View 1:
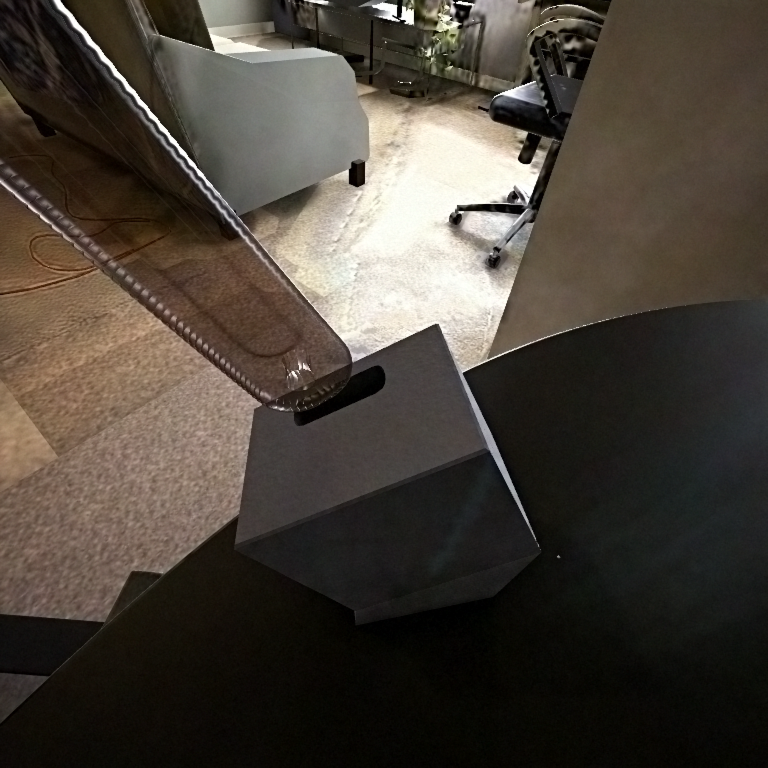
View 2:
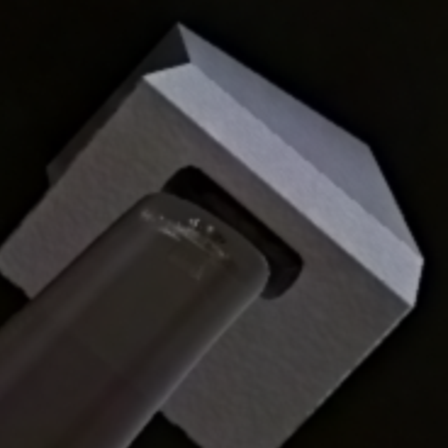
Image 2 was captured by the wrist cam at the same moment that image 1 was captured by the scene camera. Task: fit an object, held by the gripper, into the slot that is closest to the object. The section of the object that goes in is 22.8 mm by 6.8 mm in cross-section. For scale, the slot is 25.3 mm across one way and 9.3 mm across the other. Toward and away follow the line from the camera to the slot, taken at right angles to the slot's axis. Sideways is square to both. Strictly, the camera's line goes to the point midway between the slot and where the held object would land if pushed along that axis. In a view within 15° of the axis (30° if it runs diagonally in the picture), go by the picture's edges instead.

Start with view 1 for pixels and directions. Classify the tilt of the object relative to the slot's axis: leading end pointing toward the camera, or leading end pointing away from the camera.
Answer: Away

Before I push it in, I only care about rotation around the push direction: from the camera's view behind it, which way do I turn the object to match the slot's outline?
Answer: Clockwise
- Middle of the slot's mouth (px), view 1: x=338, y=395
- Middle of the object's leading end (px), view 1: x=325, y=394
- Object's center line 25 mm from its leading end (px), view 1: x=255, y=325
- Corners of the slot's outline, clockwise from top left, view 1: x=294, y=402, x=382, y=361, x=387, y=388, x=293, y=430
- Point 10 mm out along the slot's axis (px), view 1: x=315, y=368
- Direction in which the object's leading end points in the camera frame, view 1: [0.42, 0.54, 0.73]
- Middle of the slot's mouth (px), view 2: x=229, y=233
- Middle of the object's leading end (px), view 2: x=211, y=235
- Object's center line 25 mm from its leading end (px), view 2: x=175, y=271
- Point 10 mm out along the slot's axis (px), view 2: x=220, y=241
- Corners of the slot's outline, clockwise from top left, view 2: x=187, y=157, x=312, y=264, x=271, y=308, x=148, y=202
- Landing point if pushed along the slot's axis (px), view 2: x=214, y=232
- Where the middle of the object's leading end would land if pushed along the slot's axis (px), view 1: x=332, y=402

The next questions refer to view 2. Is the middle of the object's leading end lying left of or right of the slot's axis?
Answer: Left

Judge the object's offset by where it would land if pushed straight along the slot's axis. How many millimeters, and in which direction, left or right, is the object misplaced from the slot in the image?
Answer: 2 mm, left
